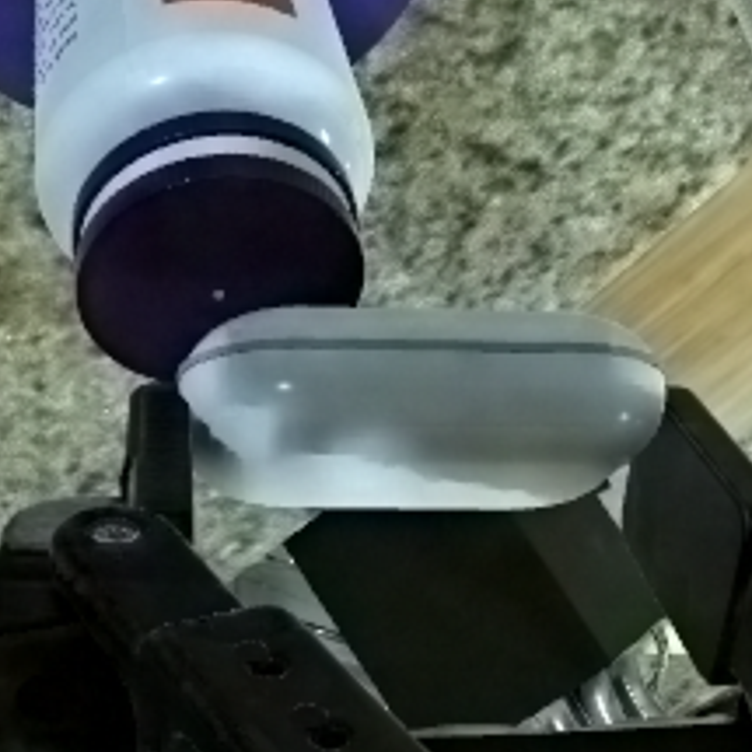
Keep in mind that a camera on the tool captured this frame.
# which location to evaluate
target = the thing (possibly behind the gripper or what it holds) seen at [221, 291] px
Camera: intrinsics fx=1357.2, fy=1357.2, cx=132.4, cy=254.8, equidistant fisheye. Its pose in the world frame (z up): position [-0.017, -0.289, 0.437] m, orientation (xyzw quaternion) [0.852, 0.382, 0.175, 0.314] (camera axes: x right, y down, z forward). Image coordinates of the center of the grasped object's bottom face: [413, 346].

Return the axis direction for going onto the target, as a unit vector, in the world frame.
[0.00, 0.00, -1.00]
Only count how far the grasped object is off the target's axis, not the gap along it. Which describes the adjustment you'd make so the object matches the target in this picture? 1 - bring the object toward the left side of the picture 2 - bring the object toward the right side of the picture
1
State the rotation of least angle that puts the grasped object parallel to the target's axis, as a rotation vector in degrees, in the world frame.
[-21, -16, 0]
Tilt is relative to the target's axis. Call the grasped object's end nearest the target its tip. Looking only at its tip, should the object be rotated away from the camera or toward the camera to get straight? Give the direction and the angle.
Away from the camera, 25°
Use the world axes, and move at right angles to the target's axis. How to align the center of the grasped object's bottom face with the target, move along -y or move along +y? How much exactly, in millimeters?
18.2 mm -y
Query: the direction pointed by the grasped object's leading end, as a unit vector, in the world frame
[-0.28, 0.36, -0.89]
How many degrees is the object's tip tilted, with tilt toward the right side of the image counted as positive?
12°
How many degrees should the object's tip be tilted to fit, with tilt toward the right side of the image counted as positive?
-12°
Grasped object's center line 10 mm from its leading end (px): [415, 422]
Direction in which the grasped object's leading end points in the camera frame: [0.04, -0.93, 0.37]
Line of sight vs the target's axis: 44 deg
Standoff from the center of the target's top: 12.5 mm
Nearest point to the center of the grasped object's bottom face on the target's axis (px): [232, 359]
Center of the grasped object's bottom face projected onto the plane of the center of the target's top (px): [394, 279]
